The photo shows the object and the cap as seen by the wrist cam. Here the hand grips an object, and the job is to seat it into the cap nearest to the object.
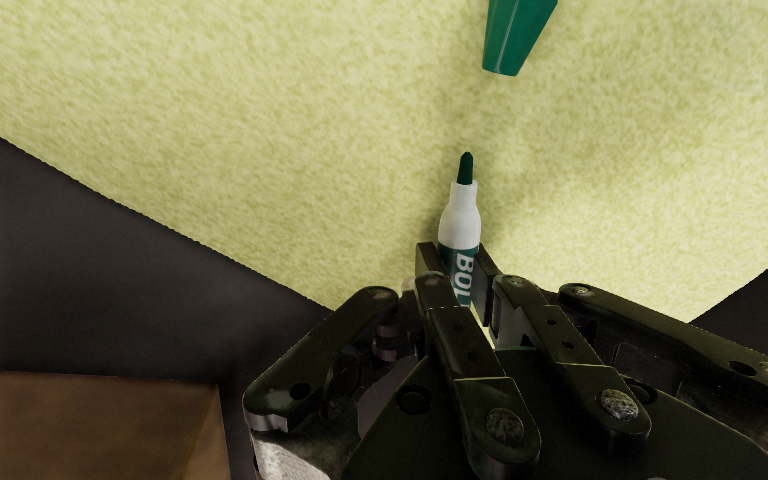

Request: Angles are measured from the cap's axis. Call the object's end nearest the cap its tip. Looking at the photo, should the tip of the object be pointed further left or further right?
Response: It should be pointed further right.
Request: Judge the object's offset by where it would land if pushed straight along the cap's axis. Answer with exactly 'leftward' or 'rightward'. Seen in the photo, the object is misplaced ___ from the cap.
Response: leftward
